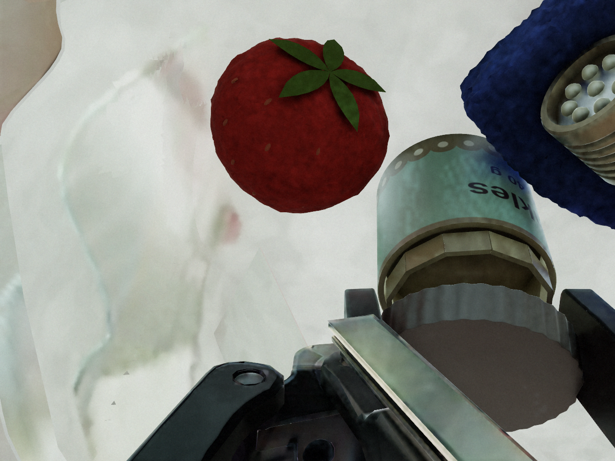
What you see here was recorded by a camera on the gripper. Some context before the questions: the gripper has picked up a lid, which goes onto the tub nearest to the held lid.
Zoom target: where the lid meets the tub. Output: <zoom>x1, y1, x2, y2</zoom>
<zoom>285, 130, 615, 460</zoom>
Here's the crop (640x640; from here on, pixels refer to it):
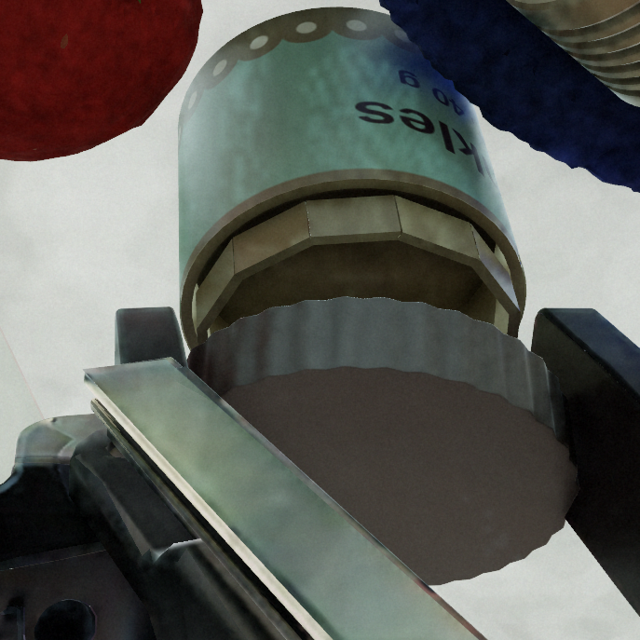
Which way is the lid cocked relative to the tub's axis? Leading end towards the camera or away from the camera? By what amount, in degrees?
towards, 5°
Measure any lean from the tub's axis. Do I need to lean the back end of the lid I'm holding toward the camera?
Yes.
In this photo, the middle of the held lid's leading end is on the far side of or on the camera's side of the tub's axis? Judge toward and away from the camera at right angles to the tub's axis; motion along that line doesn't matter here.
camera's side
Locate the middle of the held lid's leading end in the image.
[360, 421]
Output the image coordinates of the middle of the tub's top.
[355, 351]
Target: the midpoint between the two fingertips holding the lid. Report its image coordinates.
[345, 373]
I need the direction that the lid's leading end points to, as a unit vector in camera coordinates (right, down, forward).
[0.15, -0.72, 0.68]
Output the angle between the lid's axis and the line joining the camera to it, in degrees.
55°
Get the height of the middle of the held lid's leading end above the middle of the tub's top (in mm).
13.6 mm
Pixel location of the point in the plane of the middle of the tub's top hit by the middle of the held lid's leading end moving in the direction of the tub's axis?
[348, 342]
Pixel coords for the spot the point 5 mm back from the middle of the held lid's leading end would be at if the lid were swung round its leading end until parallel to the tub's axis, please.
[364, 453]
